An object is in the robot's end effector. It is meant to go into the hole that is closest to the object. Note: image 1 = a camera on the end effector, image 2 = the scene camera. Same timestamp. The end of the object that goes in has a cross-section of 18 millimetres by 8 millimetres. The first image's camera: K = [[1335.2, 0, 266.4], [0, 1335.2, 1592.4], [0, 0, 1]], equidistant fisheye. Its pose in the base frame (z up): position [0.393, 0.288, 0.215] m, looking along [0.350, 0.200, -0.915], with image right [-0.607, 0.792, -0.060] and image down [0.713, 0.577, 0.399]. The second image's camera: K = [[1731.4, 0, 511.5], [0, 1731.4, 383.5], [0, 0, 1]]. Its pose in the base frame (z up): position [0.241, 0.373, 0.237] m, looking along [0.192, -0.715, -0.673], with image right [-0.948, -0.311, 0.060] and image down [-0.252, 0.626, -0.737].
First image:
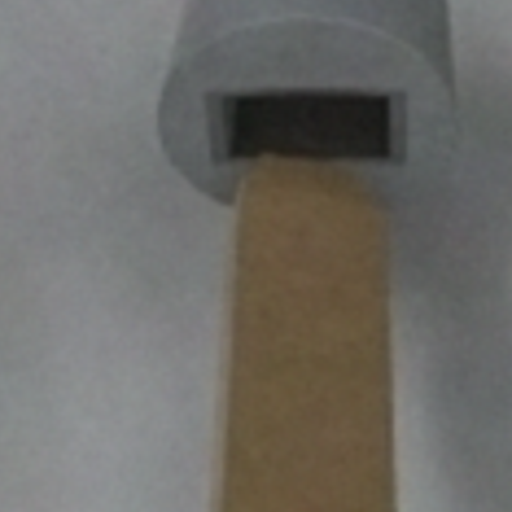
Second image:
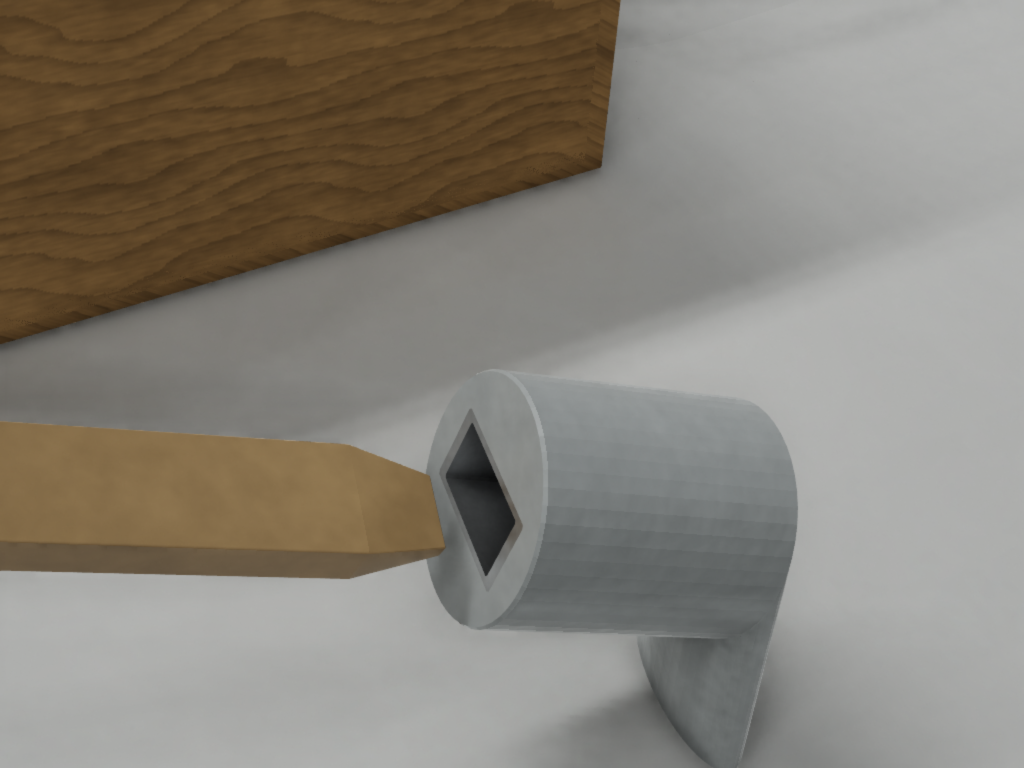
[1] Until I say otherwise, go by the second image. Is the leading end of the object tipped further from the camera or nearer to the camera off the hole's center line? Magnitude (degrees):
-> further, 0.7 degrees

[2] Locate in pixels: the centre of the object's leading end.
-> [435, 514]

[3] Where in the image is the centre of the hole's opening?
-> [479, 498]

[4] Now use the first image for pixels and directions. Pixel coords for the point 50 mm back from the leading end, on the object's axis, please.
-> [303, 383]

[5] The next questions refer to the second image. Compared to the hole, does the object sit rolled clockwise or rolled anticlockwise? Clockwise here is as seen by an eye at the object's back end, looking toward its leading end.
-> clockwise

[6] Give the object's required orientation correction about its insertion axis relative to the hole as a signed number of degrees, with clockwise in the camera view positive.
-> -15.7°

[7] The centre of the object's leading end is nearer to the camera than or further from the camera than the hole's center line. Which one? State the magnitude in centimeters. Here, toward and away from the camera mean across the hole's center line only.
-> further, 0.26 cm

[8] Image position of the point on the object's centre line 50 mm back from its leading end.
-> [100, 499]

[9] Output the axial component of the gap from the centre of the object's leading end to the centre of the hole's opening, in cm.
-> 0.56 cm

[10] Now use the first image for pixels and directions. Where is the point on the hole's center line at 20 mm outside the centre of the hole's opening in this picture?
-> [301, 196]

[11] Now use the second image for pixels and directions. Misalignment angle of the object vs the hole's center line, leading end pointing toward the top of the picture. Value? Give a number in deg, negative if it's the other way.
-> 1.3

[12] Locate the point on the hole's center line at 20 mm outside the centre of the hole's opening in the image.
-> [354, 488]

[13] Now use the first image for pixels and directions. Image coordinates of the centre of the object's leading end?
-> [306, 166]

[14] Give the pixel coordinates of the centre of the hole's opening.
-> [307, 126]

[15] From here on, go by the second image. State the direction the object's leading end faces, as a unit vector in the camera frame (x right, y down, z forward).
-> [0.87, 0.08, 0.49]

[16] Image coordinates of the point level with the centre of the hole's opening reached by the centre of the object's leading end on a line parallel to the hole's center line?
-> [469, 517]

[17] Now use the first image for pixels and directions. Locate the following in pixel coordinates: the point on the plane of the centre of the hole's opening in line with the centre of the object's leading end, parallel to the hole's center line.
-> [308, 147]
